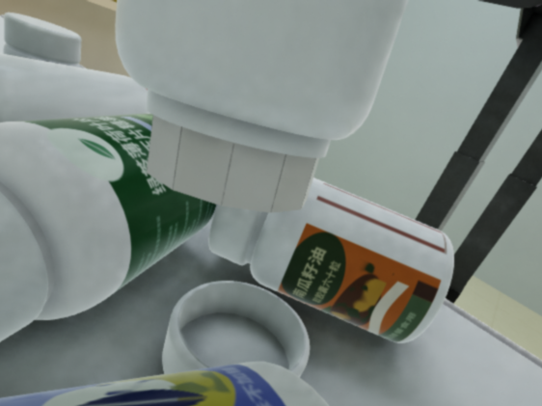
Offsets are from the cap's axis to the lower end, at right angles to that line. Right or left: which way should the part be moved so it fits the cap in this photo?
right
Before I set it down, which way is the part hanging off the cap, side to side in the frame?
Left
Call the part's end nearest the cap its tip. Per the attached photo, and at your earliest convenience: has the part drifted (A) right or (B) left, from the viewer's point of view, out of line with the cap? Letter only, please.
B
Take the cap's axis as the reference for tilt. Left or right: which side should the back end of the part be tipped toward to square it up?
Right
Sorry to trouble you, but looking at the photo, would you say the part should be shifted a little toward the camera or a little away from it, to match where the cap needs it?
away
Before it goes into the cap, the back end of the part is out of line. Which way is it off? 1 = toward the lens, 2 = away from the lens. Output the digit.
2
